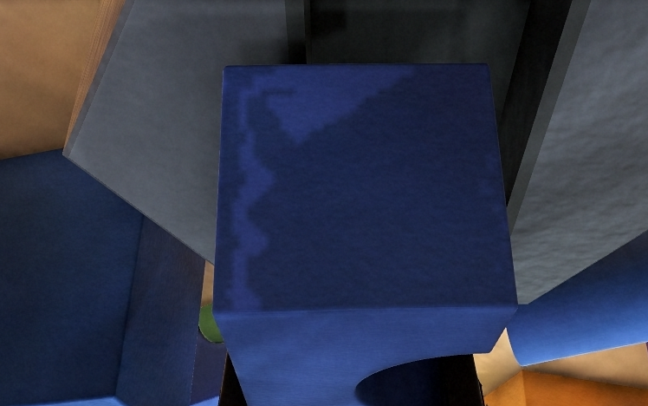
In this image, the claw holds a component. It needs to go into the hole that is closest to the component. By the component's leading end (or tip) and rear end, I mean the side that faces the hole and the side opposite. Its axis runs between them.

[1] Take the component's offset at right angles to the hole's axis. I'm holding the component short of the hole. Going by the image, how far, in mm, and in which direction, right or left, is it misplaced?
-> 12.6 mm, left
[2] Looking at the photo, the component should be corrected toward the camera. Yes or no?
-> Yes
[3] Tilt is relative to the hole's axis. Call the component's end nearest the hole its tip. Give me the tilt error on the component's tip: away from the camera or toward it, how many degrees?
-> Toward the camera, 7°
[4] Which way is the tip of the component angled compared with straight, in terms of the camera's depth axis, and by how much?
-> Toward the camera, 7°
